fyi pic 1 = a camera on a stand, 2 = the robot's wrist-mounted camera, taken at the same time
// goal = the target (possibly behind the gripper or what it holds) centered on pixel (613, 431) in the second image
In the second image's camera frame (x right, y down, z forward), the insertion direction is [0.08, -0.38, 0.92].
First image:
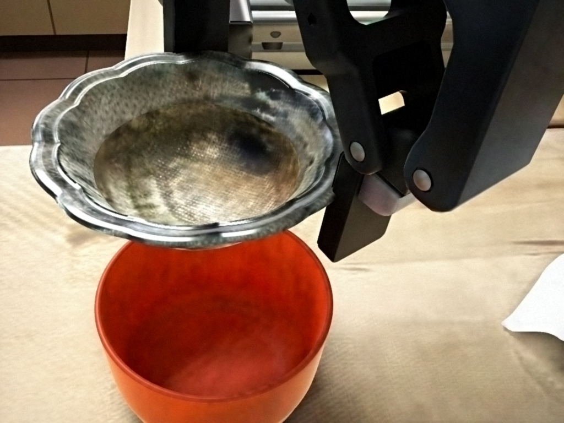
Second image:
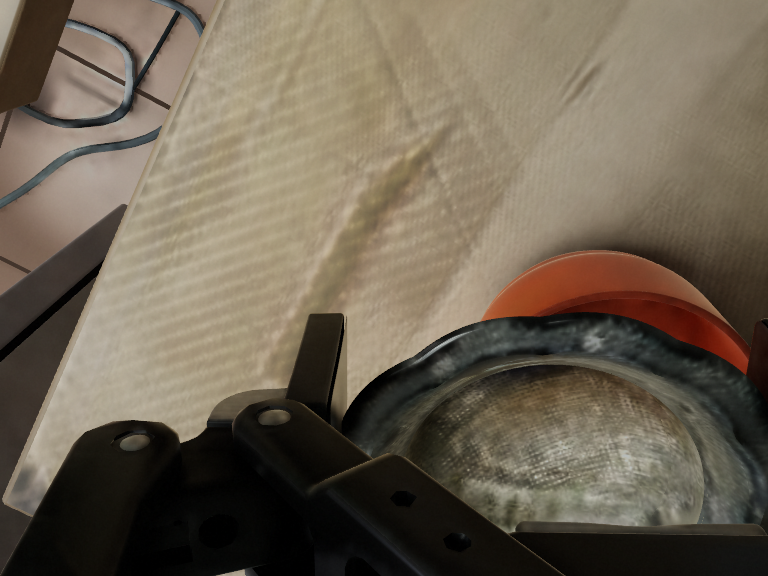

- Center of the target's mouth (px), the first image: (216, 292)
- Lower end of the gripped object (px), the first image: (198, 203)
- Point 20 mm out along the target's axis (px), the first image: (216, 250)
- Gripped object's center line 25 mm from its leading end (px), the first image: (196, 139)
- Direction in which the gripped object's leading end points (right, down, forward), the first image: [-0.07, 0.72, 0.69]
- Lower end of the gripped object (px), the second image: (541, 452)
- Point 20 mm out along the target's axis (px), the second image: (630, 481)
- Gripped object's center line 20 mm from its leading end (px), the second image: (549, 509)
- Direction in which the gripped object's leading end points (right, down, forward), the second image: [0.10, -0.38, 0.92]
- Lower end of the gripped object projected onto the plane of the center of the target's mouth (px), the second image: (532, 406)
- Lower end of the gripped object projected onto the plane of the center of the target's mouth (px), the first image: (200, 244)
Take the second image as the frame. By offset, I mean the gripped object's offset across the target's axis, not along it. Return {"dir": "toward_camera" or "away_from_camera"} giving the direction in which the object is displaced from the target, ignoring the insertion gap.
{"dir": "toward_camera"}
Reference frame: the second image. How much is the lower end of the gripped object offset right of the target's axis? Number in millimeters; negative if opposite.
-17.2
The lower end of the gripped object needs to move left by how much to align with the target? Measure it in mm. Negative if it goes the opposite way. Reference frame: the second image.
-17.2
